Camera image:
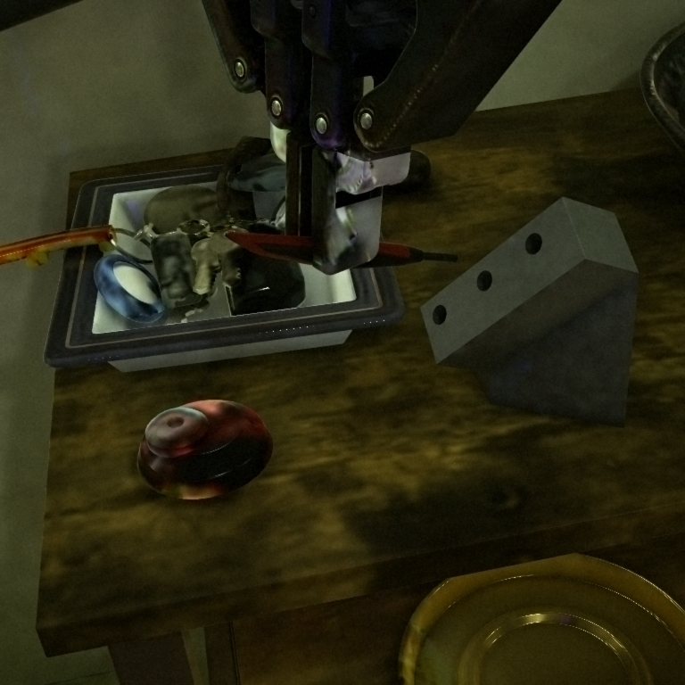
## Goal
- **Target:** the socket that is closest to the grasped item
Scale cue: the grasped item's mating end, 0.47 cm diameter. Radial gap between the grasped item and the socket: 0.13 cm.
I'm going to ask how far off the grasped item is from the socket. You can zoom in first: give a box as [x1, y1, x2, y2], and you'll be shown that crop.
[360, 130, 570, 340]
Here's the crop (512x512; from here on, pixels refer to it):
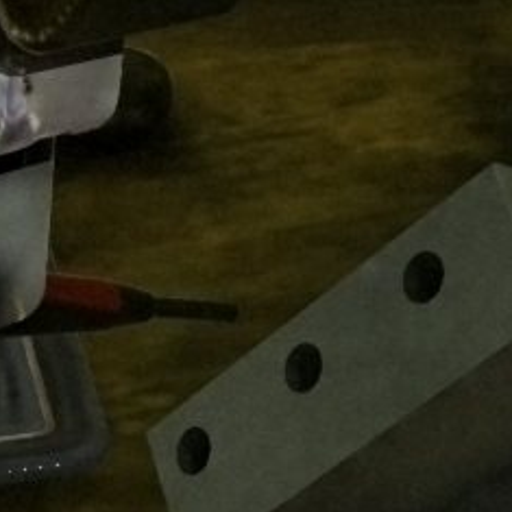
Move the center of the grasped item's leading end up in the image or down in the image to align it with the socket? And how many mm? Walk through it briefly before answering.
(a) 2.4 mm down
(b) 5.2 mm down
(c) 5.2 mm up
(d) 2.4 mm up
Leading end at [230, 312], socket at [303, 368]
Gap along the axis ≈ 20.4 mm
Pushed straight in, it lands at [333, 337]
Its miss has a component of 37.1 px up in the image
Scale that way ≈ 7.15 px/mm
Offset = 37.1 / 7.15 = 5.2 mm
So: b
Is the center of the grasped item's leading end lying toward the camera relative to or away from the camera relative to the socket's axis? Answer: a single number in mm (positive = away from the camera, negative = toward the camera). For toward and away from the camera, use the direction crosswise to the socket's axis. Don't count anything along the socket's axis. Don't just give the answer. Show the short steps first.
Leading end at [230, 312], socket at [303, 368]
Gap along the axis ≈ 20.4 mm
Pushed straight in, it lands at [333, 337]
Its miss has a component of 22.6 px toward the camera
Scale that way ≈ 5.12 px/mm
Offset = 22.6 / 5.12 = 4.4 mm
So: -4.4
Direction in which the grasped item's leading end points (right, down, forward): [0.75, 0.00, 0.66]
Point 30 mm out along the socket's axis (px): [148, 333]
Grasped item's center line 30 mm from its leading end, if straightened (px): [63, 273]
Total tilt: 7 degrees
